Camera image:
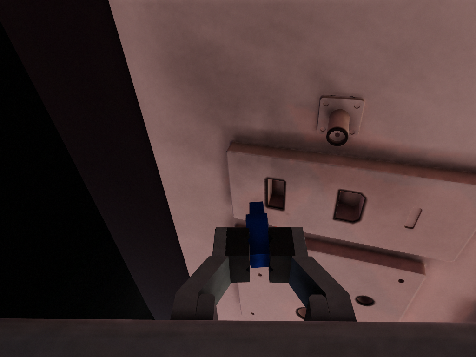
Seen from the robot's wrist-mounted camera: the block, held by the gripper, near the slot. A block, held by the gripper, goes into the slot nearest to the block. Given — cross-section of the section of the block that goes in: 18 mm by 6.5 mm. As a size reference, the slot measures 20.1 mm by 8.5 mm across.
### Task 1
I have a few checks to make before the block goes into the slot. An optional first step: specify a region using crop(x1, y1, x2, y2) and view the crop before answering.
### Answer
crop(190, 130, 330, 270)
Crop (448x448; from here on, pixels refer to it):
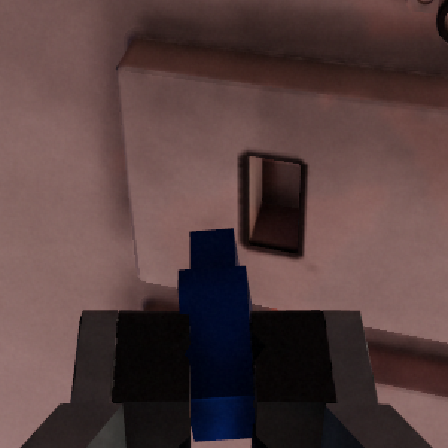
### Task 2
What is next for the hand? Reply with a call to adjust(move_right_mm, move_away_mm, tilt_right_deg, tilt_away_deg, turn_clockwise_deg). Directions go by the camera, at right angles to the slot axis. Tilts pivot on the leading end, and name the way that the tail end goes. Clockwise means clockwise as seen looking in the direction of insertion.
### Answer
adjust(4.7, 2.2, -16, 4, 6)
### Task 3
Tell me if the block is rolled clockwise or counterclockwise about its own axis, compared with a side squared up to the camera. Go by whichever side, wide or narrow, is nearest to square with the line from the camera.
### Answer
Counterclockwise
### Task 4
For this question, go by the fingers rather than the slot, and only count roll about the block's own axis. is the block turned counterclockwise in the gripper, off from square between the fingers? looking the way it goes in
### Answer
yes
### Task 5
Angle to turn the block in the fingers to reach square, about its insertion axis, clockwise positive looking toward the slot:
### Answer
+7°
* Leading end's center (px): (218, 270)
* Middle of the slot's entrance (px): (272, 206)
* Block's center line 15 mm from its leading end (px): (221, 351)
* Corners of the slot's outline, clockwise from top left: (246, 156), (300, 164), (297, 253), (247, 244)
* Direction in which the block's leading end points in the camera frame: [0.02, -0.66, 0.75]
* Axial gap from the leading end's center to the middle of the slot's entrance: 18.6 mm
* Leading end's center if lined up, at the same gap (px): (245, 290)
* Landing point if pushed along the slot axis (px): (248, 188)
